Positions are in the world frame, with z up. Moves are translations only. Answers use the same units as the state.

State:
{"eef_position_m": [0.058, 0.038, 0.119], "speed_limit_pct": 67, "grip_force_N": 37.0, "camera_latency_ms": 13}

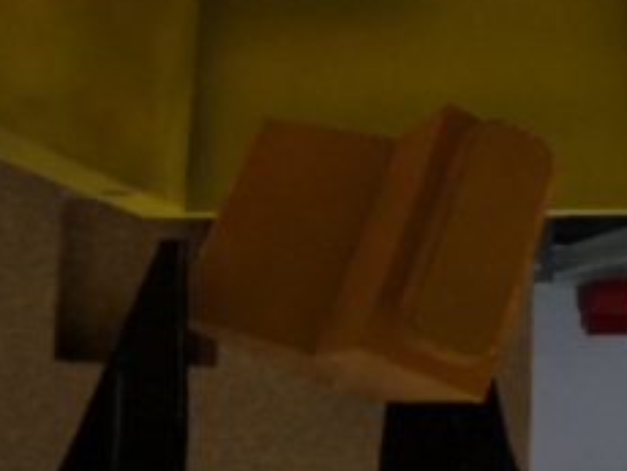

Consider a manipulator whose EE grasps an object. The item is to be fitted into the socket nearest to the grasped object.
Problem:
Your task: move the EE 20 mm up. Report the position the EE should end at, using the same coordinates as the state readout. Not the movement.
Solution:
[0.058, 0.038, 0.139]
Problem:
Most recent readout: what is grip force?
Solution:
37.0 N
